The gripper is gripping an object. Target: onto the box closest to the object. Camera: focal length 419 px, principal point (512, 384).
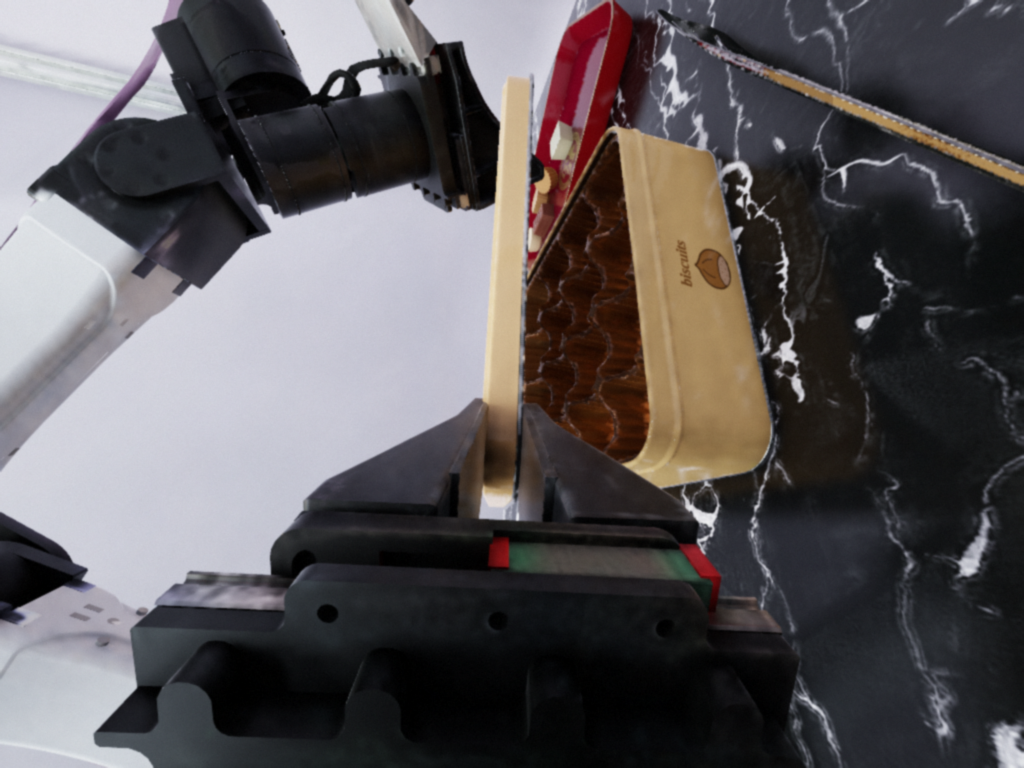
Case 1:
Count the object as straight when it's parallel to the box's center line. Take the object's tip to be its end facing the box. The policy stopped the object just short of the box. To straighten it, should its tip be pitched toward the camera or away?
Its tip should be pitched away from the camera.
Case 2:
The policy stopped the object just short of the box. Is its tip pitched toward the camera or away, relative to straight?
Its tip is pitched toward the camera.
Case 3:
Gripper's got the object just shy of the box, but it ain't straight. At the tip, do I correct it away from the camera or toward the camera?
Away
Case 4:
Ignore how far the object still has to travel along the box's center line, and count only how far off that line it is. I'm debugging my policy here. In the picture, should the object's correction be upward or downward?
Upward
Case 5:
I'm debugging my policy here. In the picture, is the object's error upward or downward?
Downward
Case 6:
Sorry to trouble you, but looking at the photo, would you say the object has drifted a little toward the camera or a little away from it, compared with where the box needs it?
toward
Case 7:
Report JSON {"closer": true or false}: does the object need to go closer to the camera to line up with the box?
{"closer": false}
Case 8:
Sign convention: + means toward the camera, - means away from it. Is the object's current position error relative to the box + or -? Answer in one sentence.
The error is +.
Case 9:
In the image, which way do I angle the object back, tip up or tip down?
Tip down
